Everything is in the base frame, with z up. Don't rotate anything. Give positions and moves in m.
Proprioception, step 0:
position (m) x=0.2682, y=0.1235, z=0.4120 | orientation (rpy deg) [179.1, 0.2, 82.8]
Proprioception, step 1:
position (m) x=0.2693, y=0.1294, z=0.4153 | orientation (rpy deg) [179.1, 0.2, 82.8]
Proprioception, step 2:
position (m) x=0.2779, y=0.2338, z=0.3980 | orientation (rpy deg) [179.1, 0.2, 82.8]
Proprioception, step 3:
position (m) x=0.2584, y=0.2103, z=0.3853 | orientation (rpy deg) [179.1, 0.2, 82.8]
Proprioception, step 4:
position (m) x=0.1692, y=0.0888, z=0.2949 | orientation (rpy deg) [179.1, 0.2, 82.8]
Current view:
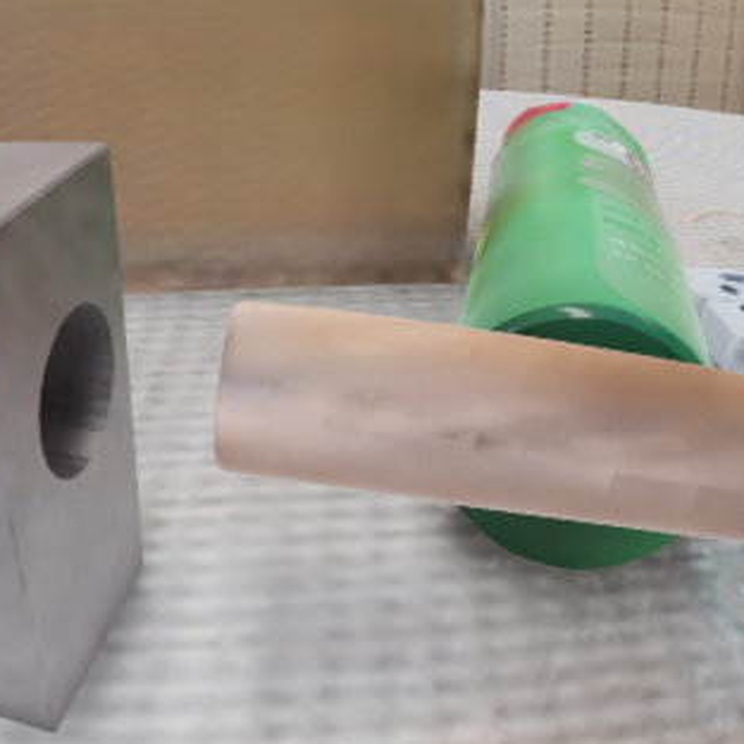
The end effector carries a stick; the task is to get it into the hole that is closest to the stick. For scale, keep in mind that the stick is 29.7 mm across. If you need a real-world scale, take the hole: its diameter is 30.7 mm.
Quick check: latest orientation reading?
[179.1, 0.2, 82.8]
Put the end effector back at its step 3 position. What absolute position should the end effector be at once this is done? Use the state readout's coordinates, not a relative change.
x=0.2584, y=0.2103, z=0.3853
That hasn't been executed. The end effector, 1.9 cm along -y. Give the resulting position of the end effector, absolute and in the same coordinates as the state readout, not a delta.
x=0.1692, y=0.0698, z=0.2949
